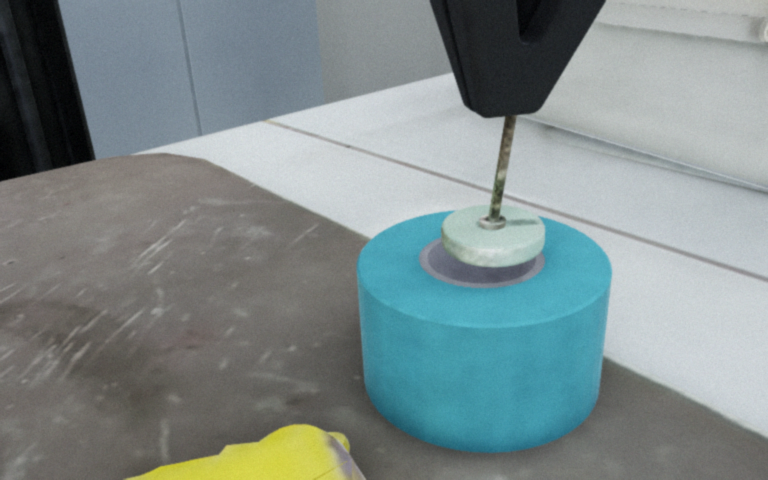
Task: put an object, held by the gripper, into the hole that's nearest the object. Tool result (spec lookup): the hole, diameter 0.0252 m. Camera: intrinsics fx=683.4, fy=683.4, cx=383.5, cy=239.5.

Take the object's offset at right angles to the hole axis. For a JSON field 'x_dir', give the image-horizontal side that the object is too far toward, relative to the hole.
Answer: right
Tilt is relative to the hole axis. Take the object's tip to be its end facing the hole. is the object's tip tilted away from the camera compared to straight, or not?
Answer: yes
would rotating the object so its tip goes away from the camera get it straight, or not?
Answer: no
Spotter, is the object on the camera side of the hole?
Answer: Yes
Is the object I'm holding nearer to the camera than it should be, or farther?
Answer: It's nearer than it should be.
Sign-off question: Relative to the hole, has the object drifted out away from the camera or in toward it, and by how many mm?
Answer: In toward the camera, 3.6 mm
